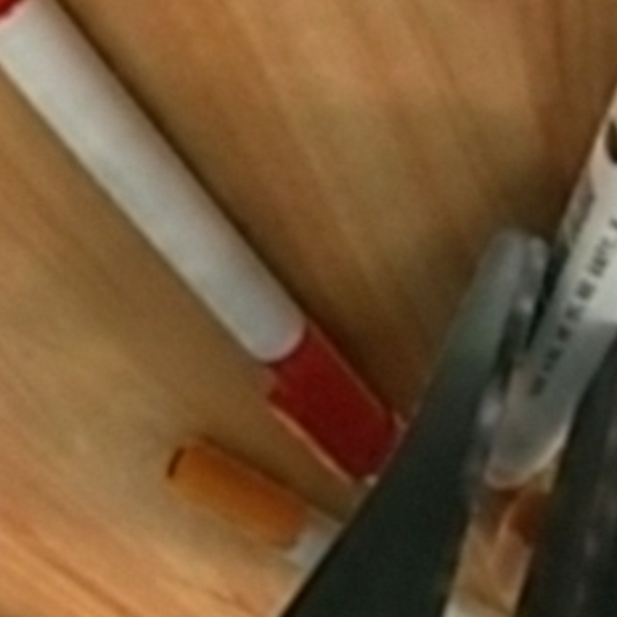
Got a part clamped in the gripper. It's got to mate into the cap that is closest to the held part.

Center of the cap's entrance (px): [537, 518]
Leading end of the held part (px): [493, 485]
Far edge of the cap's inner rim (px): [545, 494]
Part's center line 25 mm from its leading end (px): [518, 437]
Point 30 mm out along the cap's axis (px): [566, 446]
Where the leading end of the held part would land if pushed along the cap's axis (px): [488, 504]
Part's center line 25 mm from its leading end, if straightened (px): [511, 419]
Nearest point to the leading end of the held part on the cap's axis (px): [544, 500]
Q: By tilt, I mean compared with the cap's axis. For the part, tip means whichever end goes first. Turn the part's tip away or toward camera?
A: toward
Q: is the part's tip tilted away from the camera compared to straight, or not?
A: yes
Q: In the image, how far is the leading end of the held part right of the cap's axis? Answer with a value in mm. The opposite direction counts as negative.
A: -9.9
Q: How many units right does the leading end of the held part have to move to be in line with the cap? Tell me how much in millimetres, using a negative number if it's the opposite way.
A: 9.9
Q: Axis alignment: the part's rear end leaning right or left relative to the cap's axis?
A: Right
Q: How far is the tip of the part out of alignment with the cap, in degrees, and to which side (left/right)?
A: 5 degrees, left
